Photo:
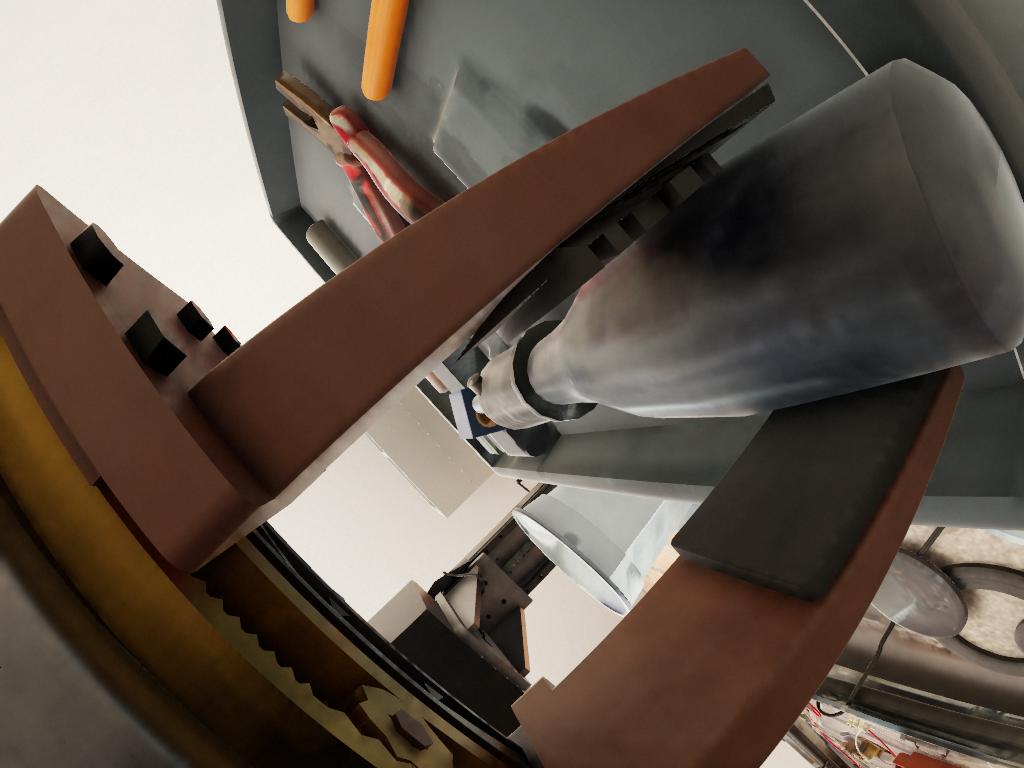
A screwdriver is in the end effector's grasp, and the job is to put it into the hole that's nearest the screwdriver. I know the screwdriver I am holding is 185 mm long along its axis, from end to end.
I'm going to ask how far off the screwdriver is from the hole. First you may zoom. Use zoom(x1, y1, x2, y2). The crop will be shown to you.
zoom(430, 370, 530, 470)
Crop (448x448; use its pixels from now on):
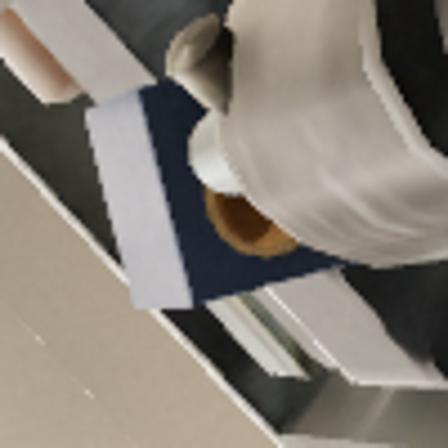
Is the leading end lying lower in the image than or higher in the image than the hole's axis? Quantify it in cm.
Higher, 0.43 cm
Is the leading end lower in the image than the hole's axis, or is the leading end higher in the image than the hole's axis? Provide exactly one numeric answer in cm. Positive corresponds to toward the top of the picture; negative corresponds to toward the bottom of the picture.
0.43
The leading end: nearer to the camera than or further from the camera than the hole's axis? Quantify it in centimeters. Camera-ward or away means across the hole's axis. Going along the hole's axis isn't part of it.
Nearer, 0.32 cm
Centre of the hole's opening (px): [263, 193]
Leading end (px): [230, 151]
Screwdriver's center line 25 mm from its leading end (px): [312, 121]
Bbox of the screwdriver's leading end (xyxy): [188, 109, 271, 194]
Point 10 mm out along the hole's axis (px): [294, 186]
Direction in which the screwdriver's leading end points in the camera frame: [-0.31, 0.13, 0.94]
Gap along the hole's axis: 0.43 cm
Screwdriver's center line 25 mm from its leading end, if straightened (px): [311, 128]
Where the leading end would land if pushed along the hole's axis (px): [218, 155]
